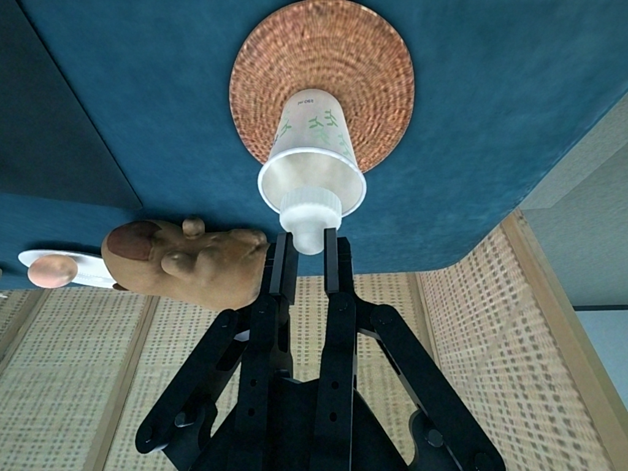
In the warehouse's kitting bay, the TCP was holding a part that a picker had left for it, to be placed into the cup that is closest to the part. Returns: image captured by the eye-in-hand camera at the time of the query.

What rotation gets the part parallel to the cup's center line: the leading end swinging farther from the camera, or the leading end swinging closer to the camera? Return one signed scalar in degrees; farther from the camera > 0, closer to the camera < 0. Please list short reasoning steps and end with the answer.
Leading end at [311, 206]
30 mm back along its center line: [309, 247]
If it were straight, that would be at [310, 247]
The difference has a component of 0.3 px closer to the camera
At about 0.81 px/mm, that's 0.3 / 0.81 = 0.4 mm
Its back end leans asin(0.4 / 30) = 1° that way, so its leading end points farther from the camera
=> -1

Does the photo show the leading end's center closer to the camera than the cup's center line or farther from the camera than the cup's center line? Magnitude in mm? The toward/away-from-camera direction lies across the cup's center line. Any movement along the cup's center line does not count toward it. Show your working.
Leading end at [311, 206], cup at [313, 192]
Gap along the axis ≈ 14.4 mm
Pushed straight in, it lands at [311, 189]
Its miss has a component of 2.9 px closer to the camera
Scale that way ≈ 0.99 px/mm
Offset = 2.9 / 0.99 = 2.9 mm
=> closer, 2.9 mm

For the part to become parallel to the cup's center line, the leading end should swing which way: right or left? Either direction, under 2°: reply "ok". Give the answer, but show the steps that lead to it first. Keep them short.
Leading end at [311, 206]
30 mm back along its center line: [309, 247]
If it were straight, that would be at [310, 247]
The difference has a component of 1.0 px left
At about 1.73 px/mm, that's 1.0 / 1.73 = 0.6 mm
Its back end leans asin(0.6 / 30) = 1° that way, so its leading end points right
=> ok
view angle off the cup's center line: 49°
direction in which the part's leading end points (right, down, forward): [0.03, -0.85, 0.52]
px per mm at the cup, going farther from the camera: 1.0
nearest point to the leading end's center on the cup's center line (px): [313, 209]
